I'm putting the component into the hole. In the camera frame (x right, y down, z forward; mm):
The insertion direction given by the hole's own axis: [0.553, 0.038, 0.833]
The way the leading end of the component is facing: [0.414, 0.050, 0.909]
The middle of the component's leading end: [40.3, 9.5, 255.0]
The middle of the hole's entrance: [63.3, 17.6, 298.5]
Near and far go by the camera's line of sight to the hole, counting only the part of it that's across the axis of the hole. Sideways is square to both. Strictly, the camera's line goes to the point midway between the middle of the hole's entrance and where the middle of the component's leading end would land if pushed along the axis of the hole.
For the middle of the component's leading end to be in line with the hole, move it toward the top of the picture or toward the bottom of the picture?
Down
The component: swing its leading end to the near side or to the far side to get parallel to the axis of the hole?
Near side
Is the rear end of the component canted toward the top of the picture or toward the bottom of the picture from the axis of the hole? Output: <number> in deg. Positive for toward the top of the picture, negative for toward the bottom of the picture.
0
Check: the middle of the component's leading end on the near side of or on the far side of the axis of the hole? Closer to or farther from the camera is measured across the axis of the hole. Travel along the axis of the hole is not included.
Near side
